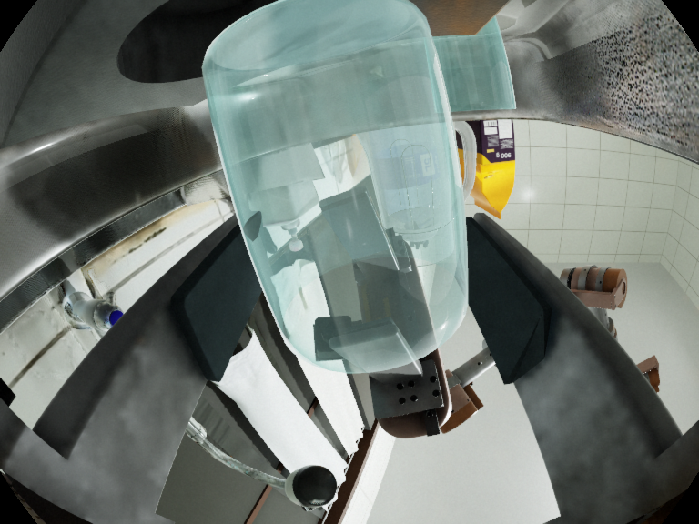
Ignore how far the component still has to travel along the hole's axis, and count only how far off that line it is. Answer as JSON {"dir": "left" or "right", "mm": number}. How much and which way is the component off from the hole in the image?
{"dir": "right", "mm": 16.8}
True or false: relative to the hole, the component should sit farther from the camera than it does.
False
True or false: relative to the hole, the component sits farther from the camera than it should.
True
